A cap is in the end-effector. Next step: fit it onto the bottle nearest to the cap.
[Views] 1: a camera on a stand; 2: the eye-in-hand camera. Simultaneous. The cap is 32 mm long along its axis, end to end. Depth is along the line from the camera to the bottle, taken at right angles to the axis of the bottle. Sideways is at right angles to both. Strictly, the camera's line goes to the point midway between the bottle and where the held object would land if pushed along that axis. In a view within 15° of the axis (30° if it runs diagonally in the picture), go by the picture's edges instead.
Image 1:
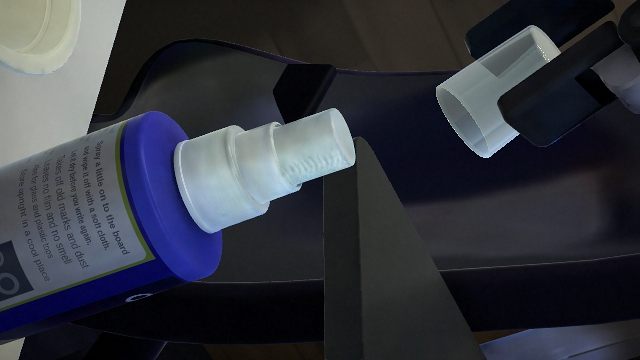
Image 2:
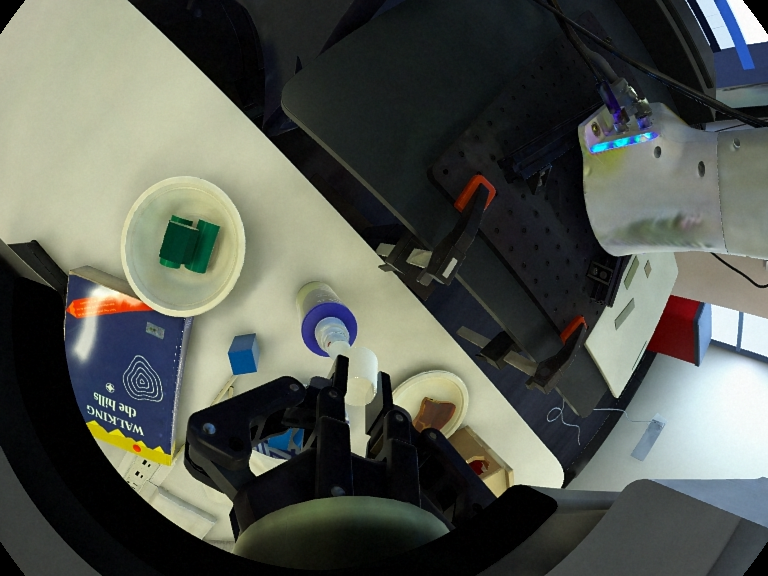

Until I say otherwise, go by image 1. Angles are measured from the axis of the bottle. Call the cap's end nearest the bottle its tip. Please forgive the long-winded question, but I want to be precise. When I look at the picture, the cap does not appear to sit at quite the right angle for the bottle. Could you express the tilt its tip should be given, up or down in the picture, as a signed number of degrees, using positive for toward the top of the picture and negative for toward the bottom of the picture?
+16°

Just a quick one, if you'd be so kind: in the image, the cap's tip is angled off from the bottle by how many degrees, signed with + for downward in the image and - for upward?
+16°

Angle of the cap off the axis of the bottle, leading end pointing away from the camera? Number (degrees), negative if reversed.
6

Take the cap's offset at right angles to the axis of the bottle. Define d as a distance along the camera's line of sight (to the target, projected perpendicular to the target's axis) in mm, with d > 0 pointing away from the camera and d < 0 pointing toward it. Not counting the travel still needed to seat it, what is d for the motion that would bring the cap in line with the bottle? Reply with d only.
-2

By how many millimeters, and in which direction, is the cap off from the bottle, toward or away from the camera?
2 mm away from the camera
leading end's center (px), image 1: [462, 122]
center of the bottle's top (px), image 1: [344, 136]
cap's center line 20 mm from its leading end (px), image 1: [520, 80]
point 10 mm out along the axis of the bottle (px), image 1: [377, 124]
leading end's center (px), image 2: [358, 362]
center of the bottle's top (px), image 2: [339, 351]
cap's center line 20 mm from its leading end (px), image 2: [357, 380]
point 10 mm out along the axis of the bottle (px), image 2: [342, 356]
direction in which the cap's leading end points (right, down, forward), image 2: [-0.05, -0.32, 0.95]
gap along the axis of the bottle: 33 mm
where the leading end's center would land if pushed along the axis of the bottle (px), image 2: [348, 345]
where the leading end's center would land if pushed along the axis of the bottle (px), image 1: [355, 159]

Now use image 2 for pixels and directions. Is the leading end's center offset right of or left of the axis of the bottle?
right

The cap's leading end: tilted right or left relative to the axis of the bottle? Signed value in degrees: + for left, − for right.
-17

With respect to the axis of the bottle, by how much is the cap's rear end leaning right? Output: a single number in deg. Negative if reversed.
-17

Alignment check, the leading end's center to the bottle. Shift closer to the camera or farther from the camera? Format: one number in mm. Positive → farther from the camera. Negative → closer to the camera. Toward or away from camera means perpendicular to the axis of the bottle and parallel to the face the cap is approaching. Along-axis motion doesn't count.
1

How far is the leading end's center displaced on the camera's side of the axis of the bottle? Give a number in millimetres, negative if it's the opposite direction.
1
